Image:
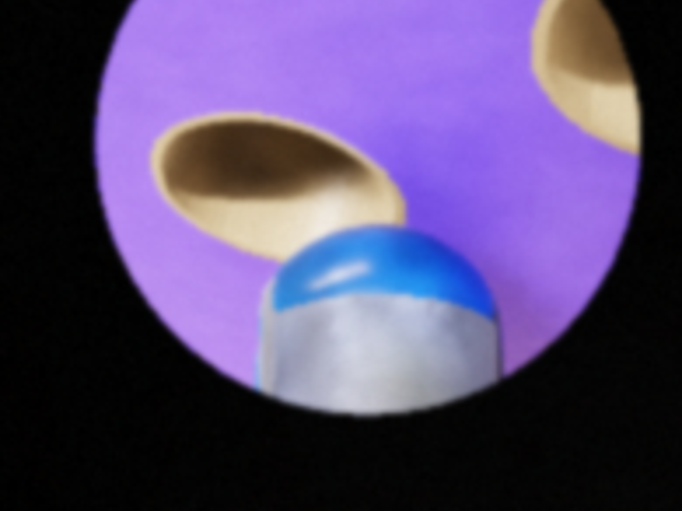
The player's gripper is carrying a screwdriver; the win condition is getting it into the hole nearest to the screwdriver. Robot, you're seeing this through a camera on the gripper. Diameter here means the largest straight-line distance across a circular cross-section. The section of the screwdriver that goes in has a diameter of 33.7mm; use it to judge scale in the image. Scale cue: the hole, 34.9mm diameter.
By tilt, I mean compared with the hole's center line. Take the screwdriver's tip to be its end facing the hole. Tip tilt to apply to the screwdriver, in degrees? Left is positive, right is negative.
-10.8°
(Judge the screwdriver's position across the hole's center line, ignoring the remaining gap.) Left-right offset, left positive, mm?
-15.8 mm
